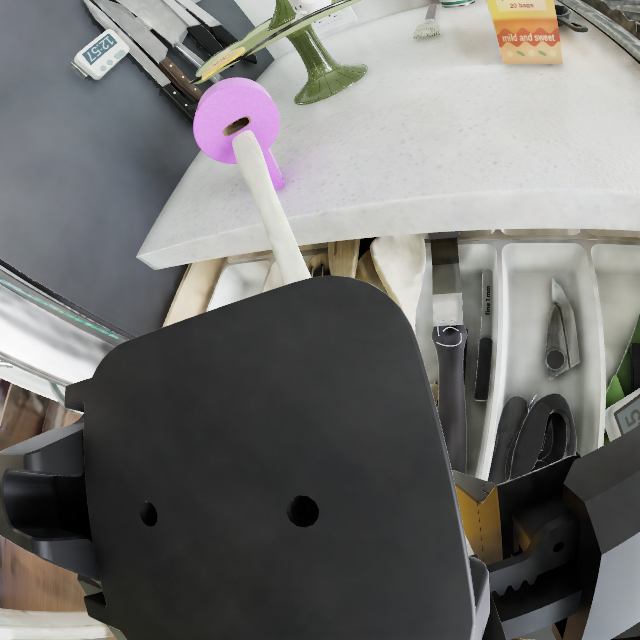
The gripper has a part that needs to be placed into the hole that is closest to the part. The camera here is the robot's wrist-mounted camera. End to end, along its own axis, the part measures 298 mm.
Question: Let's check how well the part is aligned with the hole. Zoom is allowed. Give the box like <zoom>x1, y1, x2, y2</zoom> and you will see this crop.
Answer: <zoom>190, 100, 290, 200</zoom>
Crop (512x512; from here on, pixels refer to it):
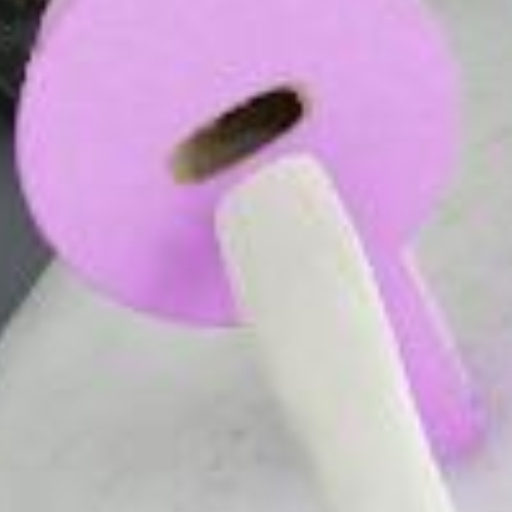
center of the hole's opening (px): (239, 133)
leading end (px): (262, 178)
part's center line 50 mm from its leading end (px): (330, 364)
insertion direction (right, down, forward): [-0.26, -0.78, 0.58]
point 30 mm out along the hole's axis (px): (248, 191)
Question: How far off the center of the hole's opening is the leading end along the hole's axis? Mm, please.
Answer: Can't tell exactly at this size: probably 0 to 23 mm. A closer look would help.
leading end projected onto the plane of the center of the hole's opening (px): (257, 150)
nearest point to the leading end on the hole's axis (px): (243, 161)
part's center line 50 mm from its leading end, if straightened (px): (284, 297)
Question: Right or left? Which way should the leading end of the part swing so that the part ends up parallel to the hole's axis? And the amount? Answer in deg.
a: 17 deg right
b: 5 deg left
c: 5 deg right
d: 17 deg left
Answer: c
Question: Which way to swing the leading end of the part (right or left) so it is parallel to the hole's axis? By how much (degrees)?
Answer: right, 5 deg
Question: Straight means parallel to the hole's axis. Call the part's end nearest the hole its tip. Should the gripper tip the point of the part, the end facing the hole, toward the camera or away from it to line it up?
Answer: Away from it
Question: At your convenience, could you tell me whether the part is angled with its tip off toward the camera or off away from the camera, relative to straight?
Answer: Toward
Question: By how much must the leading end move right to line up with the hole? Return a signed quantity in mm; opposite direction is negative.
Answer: -2.5
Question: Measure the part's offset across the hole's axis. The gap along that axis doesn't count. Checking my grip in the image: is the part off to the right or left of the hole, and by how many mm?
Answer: Right, 2.5 mm
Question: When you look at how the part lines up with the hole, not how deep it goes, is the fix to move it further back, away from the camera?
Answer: No
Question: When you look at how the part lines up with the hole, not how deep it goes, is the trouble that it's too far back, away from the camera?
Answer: Yes
